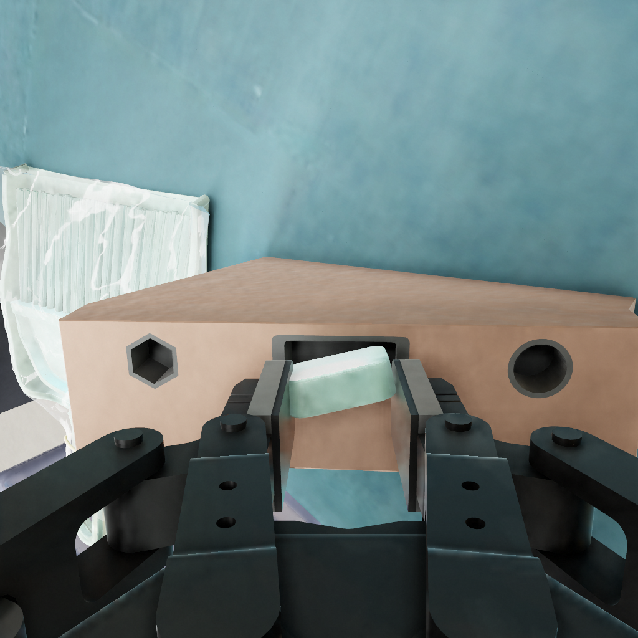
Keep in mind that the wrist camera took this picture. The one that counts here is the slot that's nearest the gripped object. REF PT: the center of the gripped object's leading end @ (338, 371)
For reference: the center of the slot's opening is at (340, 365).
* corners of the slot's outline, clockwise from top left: (284, 340), (396, 342), (395, 389), (285, 387)
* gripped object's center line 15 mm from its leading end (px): (338, 383)
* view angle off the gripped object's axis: 11°
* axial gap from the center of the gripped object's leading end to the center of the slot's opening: 3.8 mm
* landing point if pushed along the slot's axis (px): (339, 366)
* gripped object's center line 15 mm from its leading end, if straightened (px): (334, 393)
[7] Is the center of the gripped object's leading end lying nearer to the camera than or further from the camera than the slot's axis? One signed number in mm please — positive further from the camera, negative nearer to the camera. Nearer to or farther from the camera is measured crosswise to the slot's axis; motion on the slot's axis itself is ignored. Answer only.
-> 0.6
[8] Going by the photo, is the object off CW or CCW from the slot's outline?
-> It's off 13° CCW.
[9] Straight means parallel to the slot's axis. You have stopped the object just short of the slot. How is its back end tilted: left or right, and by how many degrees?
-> Right, 2°
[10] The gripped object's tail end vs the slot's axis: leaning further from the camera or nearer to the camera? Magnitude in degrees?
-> 10° nearer
